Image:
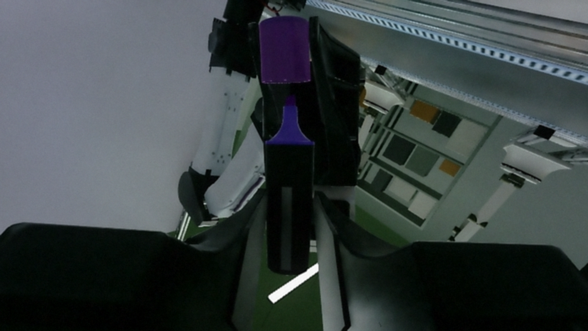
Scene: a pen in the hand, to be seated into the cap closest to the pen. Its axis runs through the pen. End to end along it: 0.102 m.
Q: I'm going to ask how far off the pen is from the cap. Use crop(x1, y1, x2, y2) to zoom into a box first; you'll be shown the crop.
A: crop(250, 50, 350, 150)
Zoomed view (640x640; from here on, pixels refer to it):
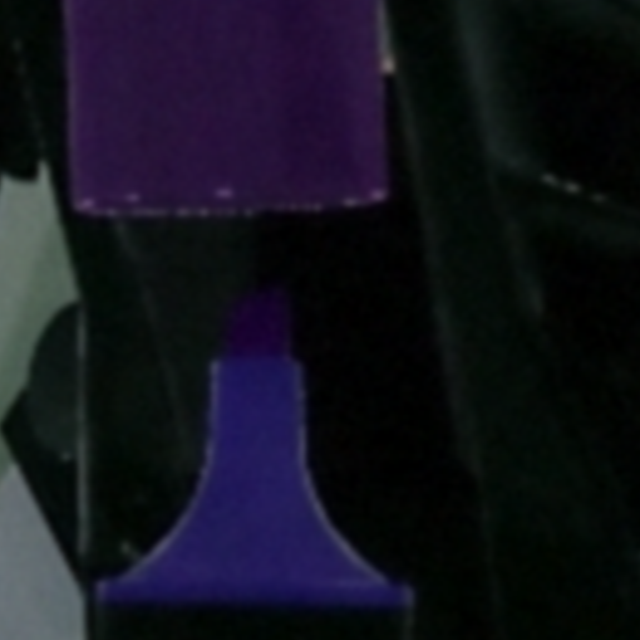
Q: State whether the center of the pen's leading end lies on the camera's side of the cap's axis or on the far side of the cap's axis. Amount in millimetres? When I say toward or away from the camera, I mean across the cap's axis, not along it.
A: Unclear from this view: probably between 10.0 mm to the camera's side and 7.0 mm to the far side. I'd look again from closer, or from another side.
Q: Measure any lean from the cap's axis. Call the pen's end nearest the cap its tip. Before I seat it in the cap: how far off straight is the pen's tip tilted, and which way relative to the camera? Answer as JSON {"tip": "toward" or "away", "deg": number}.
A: {"tip": "away", "deg": 8}
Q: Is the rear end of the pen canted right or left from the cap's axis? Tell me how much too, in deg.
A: 3° left
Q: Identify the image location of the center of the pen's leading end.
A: (260, 286)
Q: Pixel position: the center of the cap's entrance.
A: (230, 202)
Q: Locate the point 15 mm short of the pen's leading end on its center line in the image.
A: (257, 459)
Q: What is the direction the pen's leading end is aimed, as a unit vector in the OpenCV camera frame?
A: [0.02, -1.00, -0.07]
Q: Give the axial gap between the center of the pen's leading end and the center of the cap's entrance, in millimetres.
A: 7.1
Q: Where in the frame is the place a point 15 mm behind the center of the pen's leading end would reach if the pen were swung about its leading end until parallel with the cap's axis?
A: (266, 460)
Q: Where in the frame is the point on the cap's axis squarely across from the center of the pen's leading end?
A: (233, 287)
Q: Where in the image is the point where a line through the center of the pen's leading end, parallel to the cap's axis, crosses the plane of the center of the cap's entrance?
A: (257, 201)
